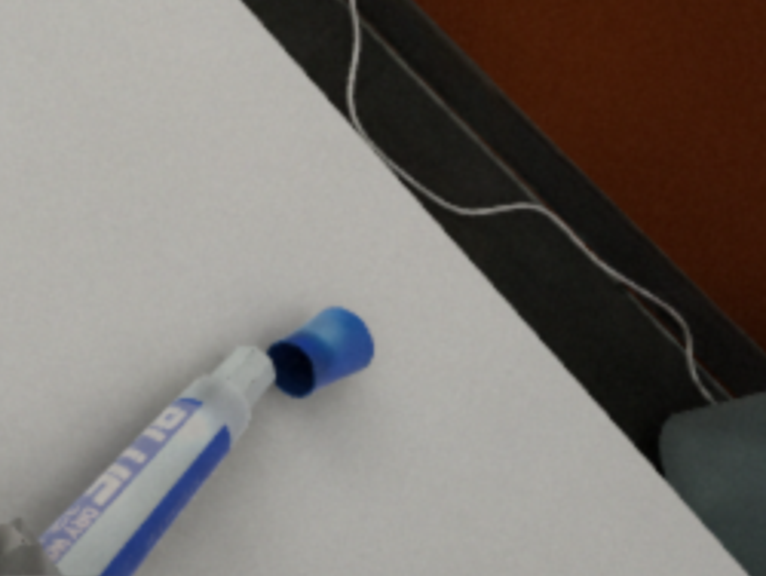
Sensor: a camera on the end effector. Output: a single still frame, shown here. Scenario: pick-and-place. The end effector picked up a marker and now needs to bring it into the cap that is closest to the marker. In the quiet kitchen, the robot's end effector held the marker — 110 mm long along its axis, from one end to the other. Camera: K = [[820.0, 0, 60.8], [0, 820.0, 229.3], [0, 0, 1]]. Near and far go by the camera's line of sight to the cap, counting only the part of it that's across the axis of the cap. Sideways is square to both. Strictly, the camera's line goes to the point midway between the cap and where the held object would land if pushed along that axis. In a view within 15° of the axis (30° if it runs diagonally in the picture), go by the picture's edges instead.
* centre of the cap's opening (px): (290,369)
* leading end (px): (252,367)
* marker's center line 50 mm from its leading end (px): (155,478)
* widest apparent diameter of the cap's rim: 57 px
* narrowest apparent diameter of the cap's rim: 39 px
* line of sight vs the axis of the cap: 45 degrees
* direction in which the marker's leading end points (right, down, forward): [0.59, -0.35, 0.73]
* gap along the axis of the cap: 0.0076 m
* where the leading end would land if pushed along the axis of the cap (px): (270,357)
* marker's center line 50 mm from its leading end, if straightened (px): (107,445)
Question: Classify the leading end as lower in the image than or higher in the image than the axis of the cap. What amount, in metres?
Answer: higher, 0.0050 m
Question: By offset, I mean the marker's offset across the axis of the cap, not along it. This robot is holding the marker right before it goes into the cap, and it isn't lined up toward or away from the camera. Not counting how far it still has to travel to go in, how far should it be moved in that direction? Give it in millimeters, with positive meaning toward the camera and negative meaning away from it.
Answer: +4.0 mm
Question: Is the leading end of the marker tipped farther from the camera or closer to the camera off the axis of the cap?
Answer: farther
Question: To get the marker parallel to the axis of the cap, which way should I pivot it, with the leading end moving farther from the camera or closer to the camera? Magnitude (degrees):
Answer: closer, 9 degrees
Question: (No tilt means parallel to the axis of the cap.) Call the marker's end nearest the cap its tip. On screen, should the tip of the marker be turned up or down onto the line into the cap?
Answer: down
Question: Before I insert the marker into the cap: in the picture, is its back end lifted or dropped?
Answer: Dropped
